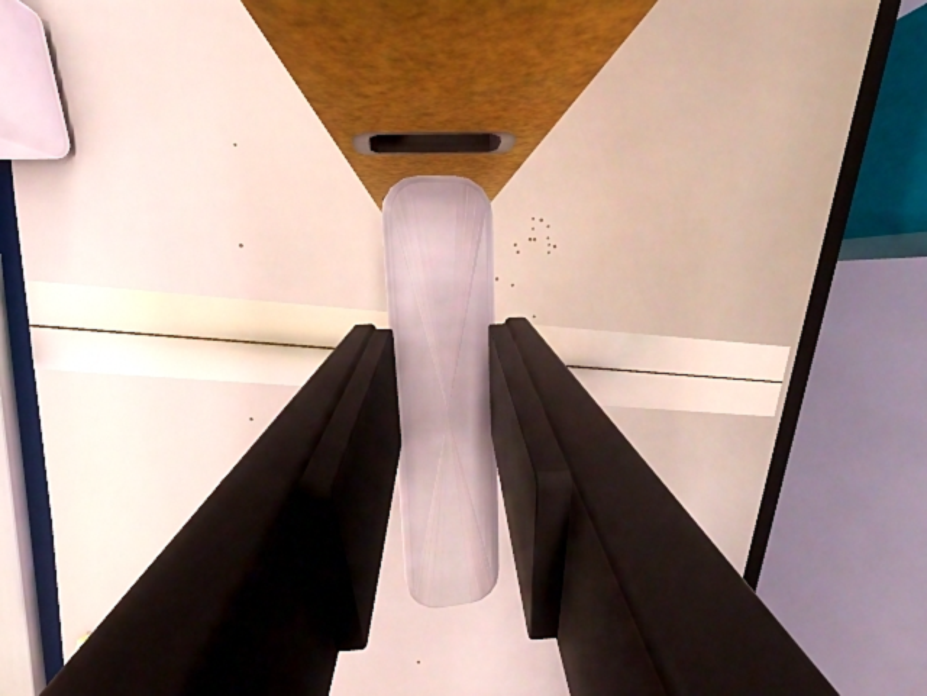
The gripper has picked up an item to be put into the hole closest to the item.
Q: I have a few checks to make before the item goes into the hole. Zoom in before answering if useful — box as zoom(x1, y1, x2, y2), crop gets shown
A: zoom(140, 20, 660, 540)
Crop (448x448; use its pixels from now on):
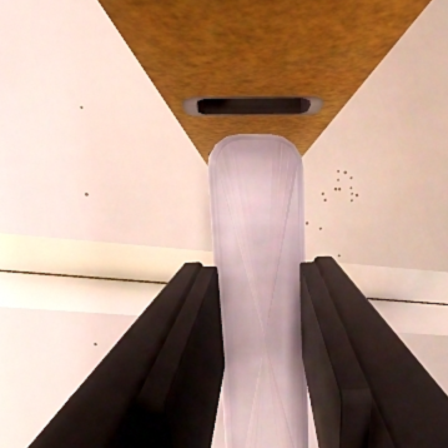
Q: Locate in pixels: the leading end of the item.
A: (254, 134)
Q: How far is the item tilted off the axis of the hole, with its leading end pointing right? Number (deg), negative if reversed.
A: 0
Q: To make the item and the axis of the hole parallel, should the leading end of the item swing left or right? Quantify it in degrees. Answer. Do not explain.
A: 0°
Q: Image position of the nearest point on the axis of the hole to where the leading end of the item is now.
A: (254, 127)
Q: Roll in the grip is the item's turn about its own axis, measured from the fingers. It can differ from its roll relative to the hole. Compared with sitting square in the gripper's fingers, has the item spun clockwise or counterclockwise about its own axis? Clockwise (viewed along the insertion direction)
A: clockwise
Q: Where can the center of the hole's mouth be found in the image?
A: (253, 106)
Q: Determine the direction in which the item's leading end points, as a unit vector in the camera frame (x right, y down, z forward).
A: [-0.03, -0.98, -0.17]
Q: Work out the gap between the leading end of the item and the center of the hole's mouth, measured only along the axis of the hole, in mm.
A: 4 mm
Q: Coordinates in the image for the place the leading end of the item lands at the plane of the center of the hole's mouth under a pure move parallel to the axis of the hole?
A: (253, 115)
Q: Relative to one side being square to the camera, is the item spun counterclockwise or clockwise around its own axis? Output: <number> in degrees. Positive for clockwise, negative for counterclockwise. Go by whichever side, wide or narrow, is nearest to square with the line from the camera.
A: 5
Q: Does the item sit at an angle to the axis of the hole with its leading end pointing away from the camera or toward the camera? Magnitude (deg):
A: 0°
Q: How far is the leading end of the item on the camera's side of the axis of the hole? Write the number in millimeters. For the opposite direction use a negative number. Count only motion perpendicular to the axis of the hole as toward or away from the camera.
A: -5
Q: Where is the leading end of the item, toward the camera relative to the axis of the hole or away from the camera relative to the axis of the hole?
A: away
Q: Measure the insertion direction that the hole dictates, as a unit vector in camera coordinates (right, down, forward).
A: [-0.04, -0.98, -0.18]
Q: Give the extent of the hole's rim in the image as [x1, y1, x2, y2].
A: [196, 98, 310, 114]
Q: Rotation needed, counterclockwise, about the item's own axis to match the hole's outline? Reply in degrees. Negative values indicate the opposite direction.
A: 3
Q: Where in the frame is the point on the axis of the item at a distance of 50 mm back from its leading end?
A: (264, 359)
